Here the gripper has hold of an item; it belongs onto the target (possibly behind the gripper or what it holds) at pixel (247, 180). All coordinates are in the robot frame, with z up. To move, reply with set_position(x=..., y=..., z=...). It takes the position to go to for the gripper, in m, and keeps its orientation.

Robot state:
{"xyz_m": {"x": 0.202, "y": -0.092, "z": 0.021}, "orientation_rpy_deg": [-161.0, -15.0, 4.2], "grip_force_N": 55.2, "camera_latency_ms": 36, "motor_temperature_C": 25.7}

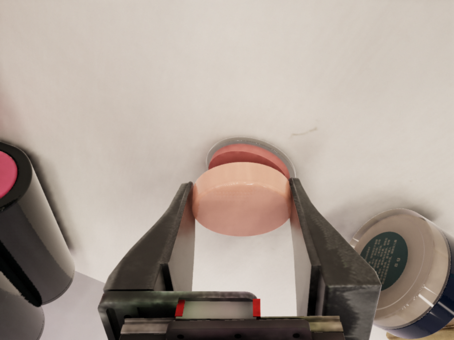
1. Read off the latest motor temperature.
25.7 C

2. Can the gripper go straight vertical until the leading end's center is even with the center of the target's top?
set_position(x=0.202, y=-0.092, z=0.011)
